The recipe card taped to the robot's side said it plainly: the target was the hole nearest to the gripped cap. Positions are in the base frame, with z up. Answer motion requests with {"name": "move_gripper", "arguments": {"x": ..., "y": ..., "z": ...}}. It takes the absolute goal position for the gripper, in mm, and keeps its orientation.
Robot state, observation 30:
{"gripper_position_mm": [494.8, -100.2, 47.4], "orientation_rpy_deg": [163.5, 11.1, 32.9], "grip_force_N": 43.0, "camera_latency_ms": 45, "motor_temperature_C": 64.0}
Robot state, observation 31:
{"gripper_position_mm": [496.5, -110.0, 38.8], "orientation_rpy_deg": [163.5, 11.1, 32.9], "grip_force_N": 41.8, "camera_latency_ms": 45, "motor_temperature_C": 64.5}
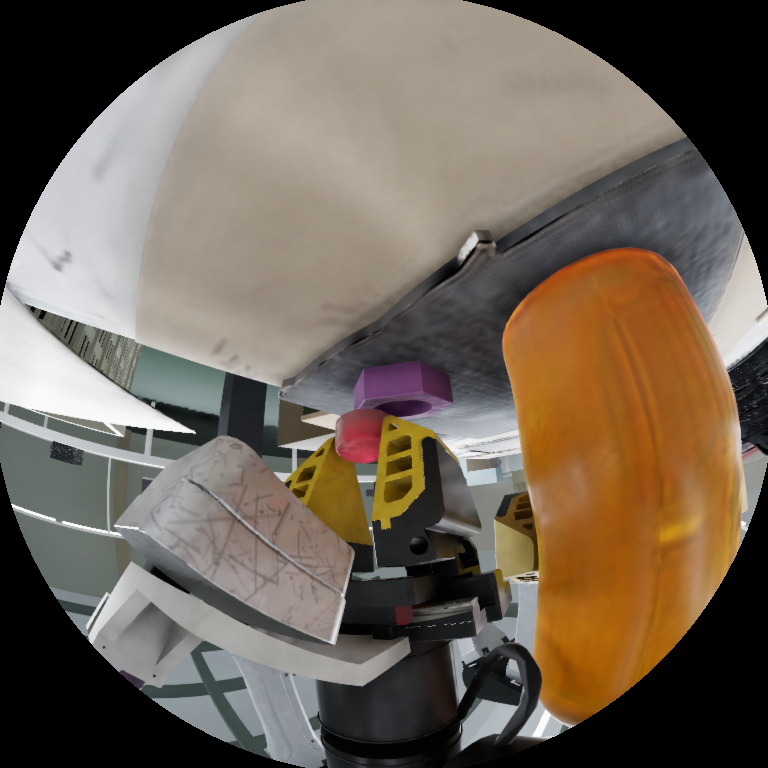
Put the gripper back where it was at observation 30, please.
{"name": "move_gripper", "arguments": {"x": 494.8, "y": -100.2, "z": 47.4}}

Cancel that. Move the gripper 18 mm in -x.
{"name": "move_gripper", "arguments": {"x": 478.5, "y": -110.0, "z": 38.8}}
